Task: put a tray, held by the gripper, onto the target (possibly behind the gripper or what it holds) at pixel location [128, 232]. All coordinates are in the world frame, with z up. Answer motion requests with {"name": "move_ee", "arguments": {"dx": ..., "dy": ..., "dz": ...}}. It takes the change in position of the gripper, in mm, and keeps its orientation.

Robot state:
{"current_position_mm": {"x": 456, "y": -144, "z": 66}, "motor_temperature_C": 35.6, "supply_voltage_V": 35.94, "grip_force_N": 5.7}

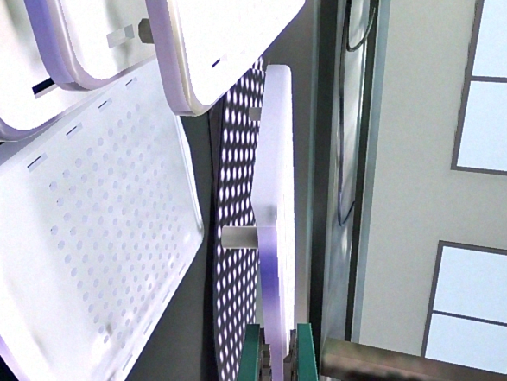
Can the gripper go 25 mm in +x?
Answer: {"name": "move_ee", "arguments": {"dx": 25, "dy": 0, "dz": 0}}
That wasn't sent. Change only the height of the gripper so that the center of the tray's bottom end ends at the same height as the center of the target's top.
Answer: {"name": "move_ee", "arguments": {"dx": 0, "dy": 0, "dz": -45}}
